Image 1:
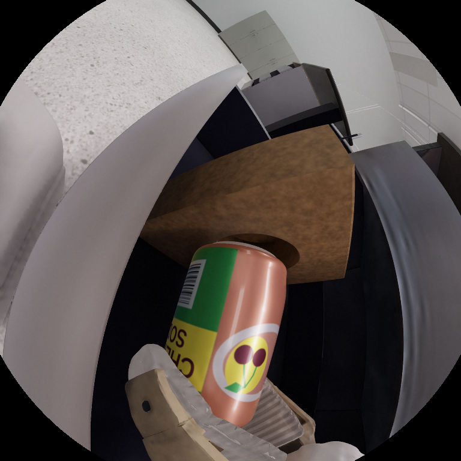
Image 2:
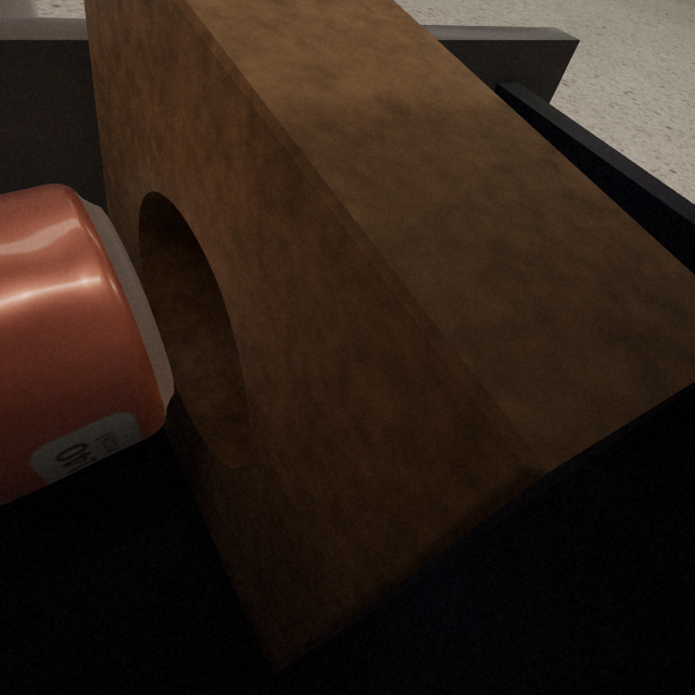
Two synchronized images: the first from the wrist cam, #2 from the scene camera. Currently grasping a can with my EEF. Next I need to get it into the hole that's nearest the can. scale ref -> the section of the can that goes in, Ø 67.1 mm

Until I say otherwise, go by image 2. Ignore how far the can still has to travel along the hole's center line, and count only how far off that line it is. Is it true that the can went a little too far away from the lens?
Yes
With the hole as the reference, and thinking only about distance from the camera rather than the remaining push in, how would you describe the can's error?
Further from the camera than the target
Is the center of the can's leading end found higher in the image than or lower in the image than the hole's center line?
Higher
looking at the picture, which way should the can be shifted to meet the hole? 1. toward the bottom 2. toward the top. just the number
1
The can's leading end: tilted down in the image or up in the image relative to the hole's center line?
Up
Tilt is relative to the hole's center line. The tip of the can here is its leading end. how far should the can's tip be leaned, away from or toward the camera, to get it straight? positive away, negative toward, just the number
+5°
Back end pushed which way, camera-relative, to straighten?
Toward the camera.
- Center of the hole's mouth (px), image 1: [255, 257]
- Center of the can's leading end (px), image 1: [242, 258]
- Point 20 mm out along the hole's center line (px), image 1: [253, 281]
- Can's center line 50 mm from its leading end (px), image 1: [225, 327]
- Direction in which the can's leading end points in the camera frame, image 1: [0.23, -0.85, 0.47]
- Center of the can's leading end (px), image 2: [137, 303]
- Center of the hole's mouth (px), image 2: [187, 334]
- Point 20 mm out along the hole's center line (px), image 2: [103, 357]
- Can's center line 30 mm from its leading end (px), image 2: [10, 345]
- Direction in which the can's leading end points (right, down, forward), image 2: [0.84, -0.36, 0.40]
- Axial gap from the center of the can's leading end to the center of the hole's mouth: 7.2 mm
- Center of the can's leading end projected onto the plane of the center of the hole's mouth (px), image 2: [164, 297]
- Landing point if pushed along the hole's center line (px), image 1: [243, 249]
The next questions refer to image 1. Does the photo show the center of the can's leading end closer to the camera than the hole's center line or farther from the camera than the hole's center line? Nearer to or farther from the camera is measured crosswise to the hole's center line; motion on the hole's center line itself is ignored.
Closer
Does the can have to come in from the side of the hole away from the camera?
No
